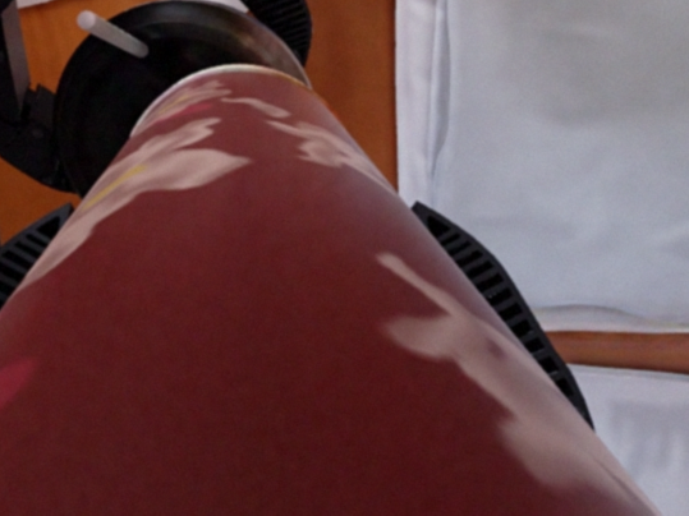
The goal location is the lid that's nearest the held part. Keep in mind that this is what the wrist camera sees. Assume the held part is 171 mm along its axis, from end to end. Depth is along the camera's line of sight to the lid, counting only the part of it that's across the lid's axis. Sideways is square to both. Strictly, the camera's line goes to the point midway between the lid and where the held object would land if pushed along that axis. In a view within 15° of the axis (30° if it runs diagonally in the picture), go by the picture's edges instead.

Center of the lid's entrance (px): [180, 146]
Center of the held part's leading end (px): [239, 170]
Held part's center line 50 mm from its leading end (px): [241, 254]
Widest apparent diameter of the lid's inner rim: 216 px
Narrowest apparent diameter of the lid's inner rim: 198 px
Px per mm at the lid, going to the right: 3.1
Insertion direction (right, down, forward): [0.11, -0.33, 0.94]
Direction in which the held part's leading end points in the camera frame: [-0.02, -0.33, 0.94]
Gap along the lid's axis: 1.76 cm
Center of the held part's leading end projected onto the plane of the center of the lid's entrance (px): [246, 150]
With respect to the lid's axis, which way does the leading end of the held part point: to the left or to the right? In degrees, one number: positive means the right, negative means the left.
-6.6
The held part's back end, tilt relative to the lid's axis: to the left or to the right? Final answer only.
Right
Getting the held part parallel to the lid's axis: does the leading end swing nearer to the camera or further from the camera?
Nearer
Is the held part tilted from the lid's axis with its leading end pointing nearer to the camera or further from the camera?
Further
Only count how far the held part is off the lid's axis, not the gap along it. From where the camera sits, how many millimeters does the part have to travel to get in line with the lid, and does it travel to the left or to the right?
20.0 mm, to the left
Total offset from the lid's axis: 2.18 cm
